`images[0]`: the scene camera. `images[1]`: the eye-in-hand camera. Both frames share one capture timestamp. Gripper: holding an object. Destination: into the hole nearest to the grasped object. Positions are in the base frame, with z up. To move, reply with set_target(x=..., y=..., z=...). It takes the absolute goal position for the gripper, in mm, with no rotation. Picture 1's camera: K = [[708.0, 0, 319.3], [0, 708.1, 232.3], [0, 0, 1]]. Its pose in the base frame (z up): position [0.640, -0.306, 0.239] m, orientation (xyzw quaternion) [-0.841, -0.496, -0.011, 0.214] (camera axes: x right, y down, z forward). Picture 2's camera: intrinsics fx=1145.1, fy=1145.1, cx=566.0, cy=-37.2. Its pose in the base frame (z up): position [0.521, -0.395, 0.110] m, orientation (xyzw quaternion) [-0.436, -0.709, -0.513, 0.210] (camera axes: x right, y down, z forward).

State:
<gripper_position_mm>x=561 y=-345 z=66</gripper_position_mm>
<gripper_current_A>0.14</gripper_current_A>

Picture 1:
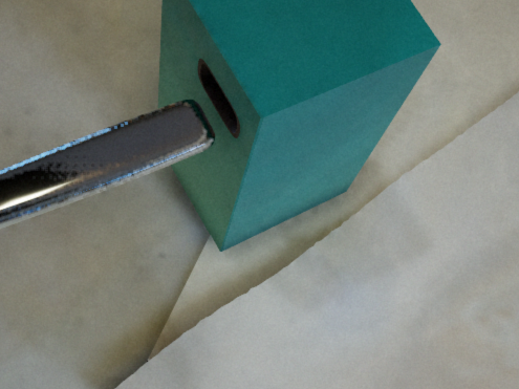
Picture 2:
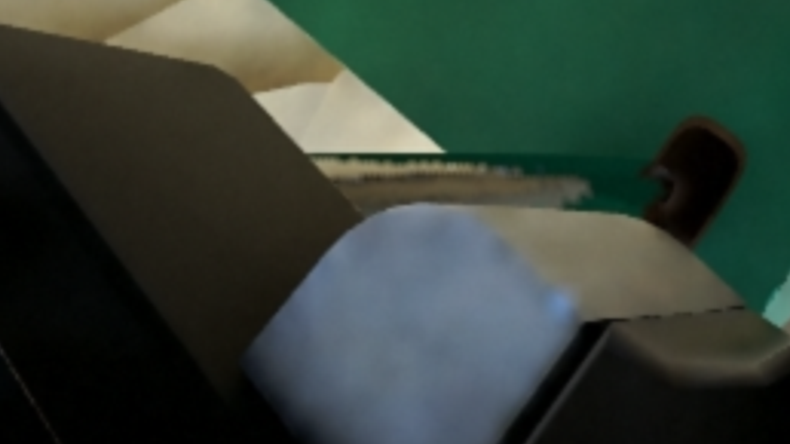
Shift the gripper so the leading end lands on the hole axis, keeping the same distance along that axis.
set_target(x=557, y=-345, z=68)
